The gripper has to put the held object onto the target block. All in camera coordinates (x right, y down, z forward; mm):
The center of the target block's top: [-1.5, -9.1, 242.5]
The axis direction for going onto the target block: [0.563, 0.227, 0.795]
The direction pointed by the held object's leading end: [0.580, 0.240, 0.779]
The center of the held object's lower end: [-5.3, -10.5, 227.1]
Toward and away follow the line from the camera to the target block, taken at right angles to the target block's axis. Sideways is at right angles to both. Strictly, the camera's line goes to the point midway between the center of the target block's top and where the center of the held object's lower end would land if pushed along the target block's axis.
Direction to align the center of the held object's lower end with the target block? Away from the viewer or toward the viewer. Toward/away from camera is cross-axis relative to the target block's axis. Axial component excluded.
away

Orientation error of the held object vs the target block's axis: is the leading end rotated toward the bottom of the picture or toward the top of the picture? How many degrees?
0°

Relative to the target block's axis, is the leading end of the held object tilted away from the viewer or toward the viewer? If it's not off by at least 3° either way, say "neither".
neither
